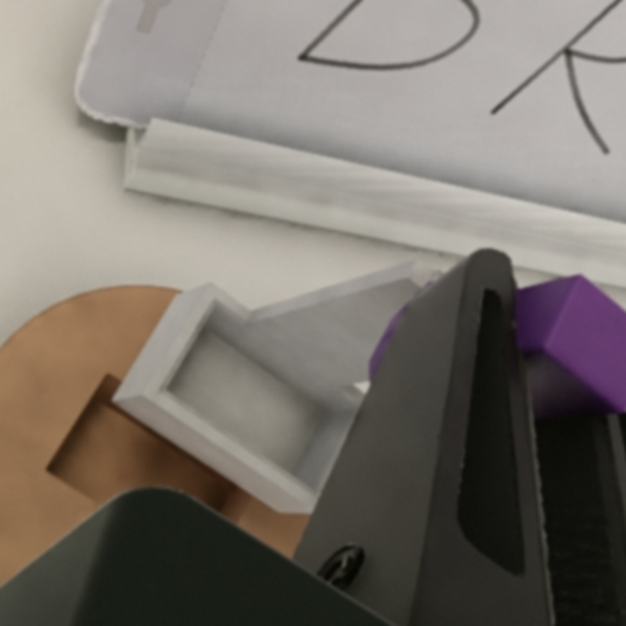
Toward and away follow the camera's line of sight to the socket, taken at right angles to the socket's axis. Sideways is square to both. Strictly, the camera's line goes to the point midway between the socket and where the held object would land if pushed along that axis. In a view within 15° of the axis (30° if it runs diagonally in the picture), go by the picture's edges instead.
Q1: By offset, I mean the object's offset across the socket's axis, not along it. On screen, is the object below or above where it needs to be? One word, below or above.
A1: above

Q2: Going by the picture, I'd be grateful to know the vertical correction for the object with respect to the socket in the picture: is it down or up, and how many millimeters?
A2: Down, 4.2 mm

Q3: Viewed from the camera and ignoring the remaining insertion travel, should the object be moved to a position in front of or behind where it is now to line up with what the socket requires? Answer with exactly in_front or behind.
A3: in_front

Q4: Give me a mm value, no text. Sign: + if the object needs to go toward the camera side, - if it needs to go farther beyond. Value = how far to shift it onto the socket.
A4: 5.2

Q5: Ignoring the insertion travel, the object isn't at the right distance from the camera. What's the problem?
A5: It's too far from the camera.

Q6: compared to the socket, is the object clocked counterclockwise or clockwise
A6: counterclockwise

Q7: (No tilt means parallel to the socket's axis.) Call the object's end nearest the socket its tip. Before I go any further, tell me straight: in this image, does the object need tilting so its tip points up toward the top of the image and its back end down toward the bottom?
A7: No

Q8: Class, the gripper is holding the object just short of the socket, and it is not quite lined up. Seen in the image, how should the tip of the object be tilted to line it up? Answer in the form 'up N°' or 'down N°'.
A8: down 9°
